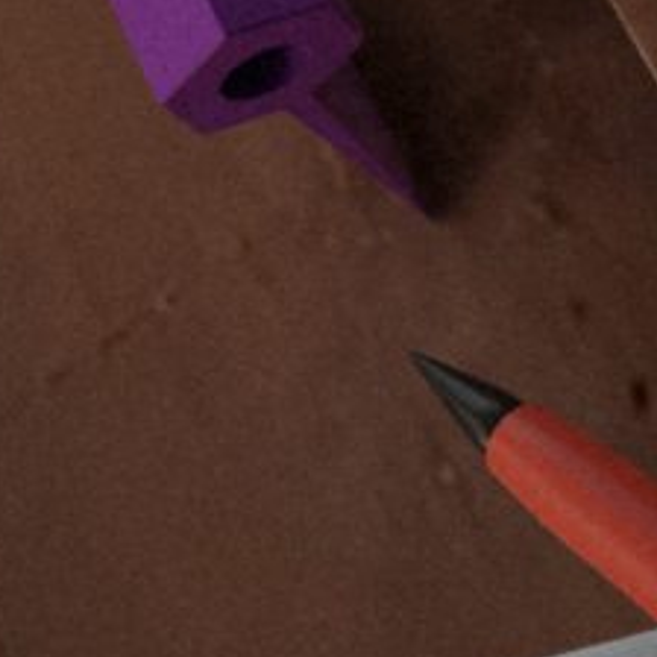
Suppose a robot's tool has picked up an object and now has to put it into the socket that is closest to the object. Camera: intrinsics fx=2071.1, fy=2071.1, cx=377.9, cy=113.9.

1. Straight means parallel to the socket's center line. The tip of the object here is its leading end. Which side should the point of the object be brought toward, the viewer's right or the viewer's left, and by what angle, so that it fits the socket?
The viewer's right, 21°
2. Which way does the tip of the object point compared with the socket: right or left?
Left
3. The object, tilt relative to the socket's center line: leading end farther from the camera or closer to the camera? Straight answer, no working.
farther
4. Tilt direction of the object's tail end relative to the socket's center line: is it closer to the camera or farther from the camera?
closer
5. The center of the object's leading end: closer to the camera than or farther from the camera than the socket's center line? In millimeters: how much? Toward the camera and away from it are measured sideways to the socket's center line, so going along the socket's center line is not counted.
farther, 1.5 mm
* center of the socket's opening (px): [265, 72]
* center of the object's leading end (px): [410, 353]
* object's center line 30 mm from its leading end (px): [647, 542]
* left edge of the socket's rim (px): [221, 94]
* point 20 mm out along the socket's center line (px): [351, 244]
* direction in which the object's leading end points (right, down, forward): [-0.66, -0.47, 0.59]
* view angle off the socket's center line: 66 deg
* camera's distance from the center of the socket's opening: 20.4 cm
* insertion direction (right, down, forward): [-0.43, -0.82, 0.37]
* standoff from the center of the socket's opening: 31.7 mm
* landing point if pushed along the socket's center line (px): [271, 76]
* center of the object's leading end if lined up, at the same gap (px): [404, 351]
